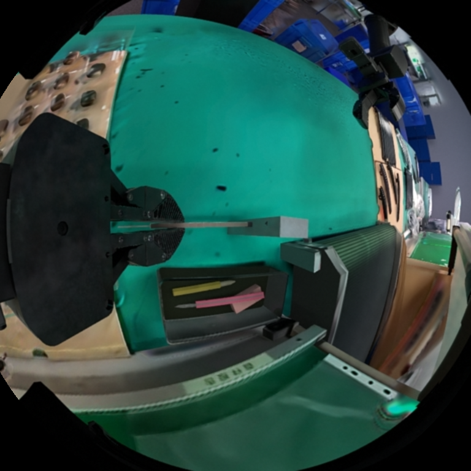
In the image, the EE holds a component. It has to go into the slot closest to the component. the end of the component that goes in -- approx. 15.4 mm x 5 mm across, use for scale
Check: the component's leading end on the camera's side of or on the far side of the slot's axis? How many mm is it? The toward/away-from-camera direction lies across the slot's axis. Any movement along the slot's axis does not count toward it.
Can't tell exactly from this view: somewhere between 4 mm to the camera's side and 6 mm to the far side. A closer look or another angle would help.
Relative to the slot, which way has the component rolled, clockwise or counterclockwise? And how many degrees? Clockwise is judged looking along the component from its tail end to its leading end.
Can't tell exactly from this view: somewhere between 24 degrees clockwise and 12 degrees counterclockwise. I'd look again from closer, or from another side.
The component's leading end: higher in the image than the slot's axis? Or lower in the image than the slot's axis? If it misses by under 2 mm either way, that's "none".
none
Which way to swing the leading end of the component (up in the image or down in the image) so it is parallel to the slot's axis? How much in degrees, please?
4 degrees down
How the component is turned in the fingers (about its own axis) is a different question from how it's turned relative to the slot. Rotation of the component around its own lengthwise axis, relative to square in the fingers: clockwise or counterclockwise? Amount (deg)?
Unclear from this view: somewhere between 12 degrees clockwise and 24 degrees counterclockwise. A closer look or another angle would help.
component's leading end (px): [245, 224]
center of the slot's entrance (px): [248, 224]
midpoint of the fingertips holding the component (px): [174, 225]
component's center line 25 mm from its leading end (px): [226, 224]
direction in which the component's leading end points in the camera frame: [0.90, -0.03, 0.44]
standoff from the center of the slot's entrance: 3 mm
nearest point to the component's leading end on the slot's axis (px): [246, 224]
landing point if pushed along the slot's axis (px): [247, 224]
